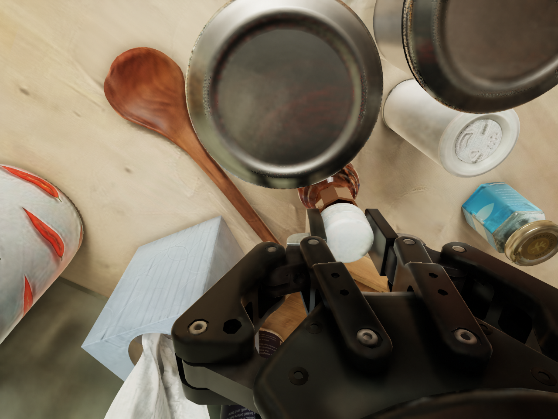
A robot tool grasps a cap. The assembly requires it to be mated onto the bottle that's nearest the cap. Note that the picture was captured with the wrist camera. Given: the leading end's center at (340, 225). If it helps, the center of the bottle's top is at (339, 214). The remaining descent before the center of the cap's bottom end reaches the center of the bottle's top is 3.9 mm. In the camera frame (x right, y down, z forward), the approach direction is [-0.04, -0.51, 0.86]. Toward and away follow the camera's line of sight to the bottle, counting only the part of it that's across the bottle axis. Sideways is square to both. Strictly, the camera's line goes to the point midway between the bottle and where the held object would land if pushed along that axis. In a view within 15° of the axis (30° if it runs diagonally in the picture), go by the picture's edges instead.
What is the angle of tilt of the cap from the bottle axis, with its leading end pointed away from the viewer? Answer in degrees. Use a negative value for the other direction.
6
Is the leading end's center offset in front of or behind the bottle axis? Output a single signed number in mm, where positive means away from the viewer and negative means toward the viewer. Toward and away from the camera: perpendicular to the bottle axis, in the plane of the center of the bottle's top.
4.6
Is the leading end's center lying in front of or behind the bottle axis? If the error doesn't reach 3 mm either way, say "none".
Behind
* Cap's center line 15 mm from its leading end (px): (346, 238)
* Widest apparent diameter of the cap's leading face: 51 px
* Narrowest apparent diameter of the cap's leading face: 44 px
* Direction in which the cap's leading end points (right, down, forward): [0.00, -0.43, 0.90]
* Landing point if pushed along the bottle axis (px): (339, 221)
